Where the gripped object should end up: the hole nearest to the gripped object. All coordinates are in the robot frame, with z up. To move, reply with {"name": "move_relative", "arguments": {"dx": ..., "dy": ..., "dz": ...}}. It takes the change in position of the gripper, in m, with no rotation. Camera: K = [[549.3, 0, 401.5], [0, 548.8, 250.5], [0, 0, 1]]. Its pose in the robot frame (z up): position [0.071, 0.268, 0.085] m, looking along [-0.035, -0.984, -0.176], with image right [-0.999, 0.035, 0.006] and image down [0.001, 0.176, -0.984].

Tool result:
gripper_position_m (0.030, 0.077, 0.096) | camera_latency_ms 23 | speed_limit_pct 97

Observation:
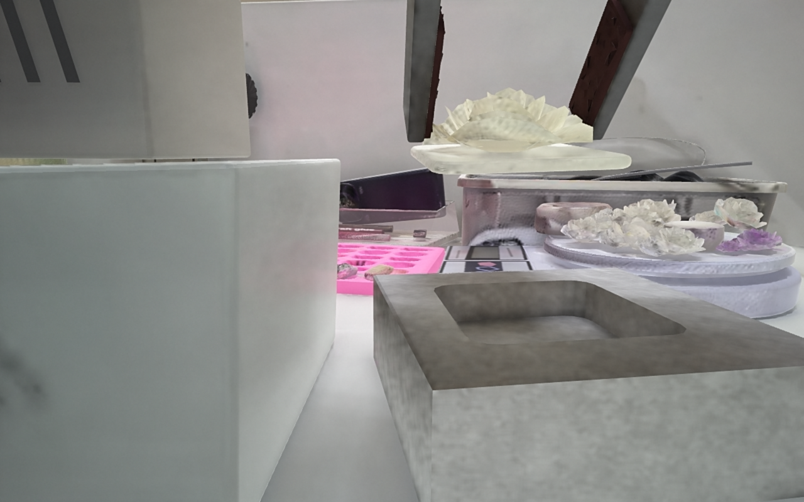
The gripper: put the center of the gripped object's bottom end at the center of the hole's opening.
{"name": "move_relative", "arguments": {"dx": -0.010, "dy": 0.017, "dz": -0.047}}

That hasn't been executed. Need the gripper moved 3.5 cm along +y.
{"name": "move_relative", "arguments": {"dx": 0.000, "dy": 0.035, "dz": 0.000}}
